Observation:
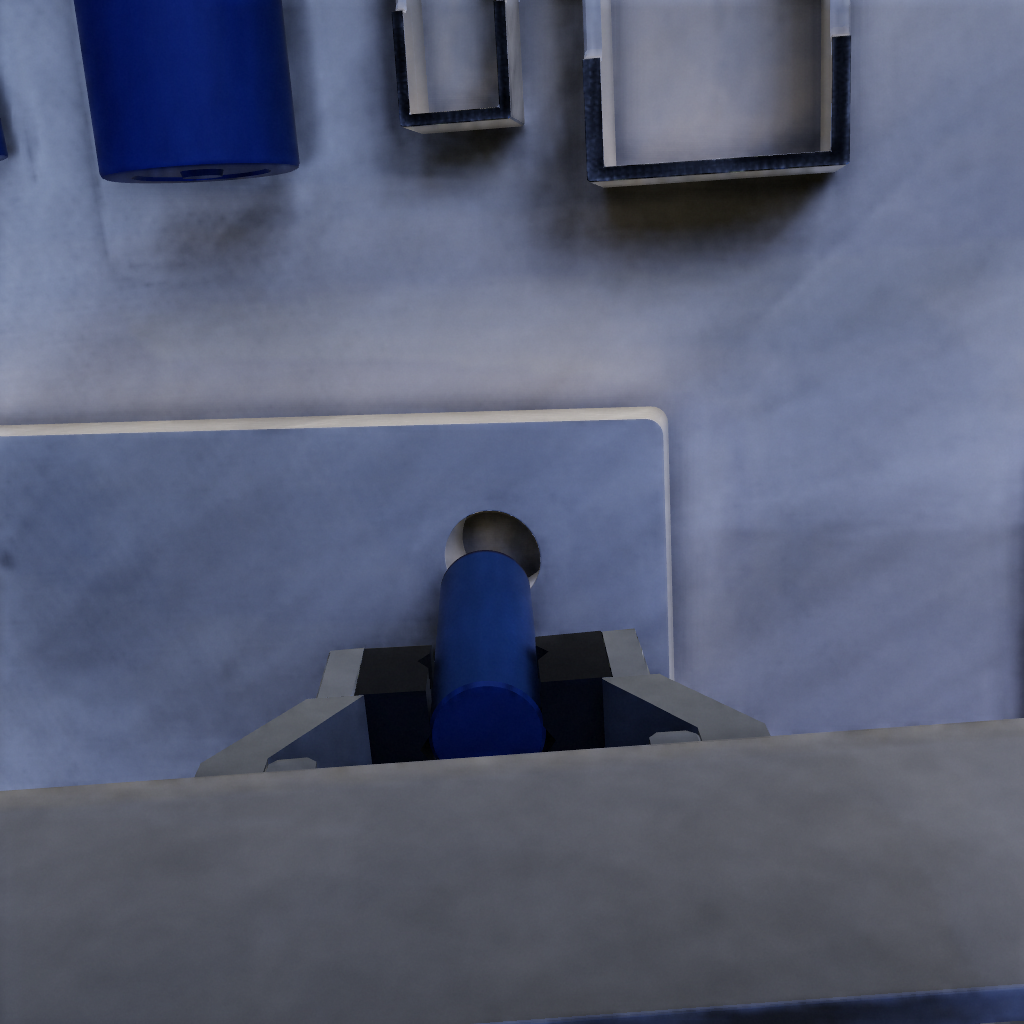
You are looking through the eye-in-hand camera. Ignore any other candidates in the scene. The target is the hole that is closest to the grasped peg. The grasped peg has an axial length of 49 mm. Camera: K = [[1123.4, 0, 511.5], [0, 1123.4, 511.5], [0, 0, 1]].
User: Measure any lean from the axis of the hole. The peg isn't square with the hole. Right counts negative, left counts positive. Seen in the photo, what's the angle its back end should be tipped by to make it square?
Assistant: 12°

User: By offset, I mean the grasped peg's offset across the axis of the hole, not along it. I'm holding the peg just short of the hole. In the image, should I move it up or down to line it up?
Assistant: up

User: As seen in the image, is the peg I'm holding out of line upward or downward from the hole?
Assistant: downward

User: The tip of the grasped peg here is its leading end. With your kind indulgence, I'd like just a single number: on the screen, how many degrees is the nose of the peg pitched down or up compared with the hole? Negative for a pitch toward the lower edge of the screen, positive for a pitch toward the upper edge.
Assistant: +5°

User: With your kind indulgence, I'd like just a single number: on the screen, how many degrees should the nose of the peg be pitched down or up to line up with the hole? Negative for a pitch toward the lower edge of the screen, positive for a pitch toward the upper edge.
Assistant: -5°
